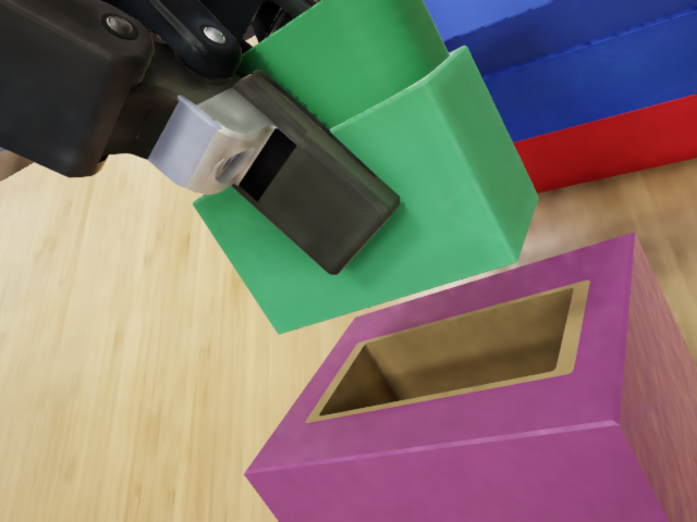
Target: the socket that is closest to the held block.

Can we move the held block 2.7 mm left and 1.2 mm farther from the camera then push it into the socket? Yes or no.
Yes. It's already straight, so go ahead.
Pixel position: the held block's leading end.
(403, 268)
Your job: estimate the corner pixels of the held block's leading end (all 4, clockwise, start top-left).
(328, 272), (539, 196), (517, 262), (276, 335)
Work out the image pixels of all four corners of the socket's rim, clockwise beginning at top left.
(365, 343), (574, 287), (555, 370), (317, 416)
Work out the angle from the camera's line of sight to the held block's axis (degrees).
71°
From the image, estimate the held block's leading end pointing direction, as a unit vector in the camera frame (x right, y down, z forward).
[0.49, 0.83, 0.27]
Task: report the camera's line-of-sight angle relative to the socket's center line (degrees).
64°
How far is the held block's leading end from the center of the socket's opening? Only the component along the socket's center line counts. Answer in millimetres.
24.7 mm
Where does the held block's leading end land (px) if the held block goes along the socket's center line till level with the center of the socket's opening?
(451, 351)
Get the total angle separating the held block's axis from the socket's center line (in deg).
1°
